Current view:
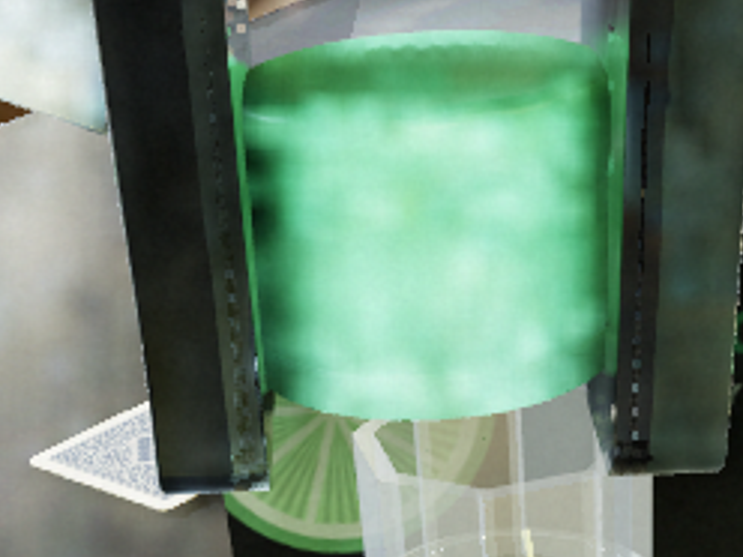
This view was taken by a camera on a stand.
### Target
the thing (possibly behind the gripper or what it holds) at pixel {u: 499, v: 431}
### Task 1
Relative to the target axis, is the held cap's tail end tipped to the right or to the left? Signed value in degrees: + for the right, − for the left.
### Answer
2

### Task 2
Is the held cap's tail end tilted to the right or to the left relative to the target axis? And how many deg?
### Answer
Right, 2 degrees

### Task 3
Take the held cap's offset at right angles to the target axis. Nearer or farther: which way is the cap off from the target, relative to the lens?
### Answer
Farther

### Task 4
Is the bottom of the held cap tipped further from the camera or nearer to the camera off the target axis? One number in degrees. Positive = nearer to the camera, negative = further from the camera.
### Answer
1

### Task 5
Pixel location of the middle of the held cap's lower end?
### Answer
(433,350)

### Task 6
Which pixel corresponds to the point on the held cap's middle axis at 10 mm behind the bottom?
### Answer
(426,204)

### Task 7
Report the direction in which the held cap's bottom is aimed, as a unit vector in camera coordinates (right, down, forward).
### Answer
[0.06, 0.84, 0.54]

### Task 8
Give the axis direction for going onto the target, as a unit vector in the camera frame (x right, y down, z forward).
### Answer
[0.09, 0.83, 0.56]

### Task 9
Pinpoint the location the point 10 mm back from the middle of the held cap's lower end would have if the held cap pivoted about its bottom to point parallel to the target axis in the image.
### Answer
(422,206)

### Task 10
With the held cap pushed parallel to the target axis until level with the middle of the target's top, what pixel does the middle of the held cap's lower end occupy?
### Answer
(437,411)
